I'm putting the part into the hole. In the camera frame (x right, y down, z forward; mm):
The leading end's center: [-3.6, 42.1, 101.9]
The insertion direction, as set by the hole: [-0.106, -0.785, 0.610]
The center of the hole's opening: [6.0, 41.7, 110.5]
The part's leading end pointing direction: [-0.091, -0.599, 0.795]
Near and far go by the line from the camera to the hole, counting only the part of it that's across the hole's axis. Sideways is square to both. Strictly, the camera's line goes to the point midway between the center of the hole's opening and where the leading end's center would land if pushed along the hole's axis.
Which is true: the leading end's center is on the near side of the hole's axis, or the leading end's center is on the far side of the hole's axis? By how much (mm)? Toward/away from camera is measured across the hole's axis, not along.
7.0 mm to the near side
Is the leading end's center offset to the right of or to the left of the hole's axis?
left
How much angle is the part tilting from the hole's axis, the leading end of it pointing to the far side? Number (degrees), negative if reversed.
15
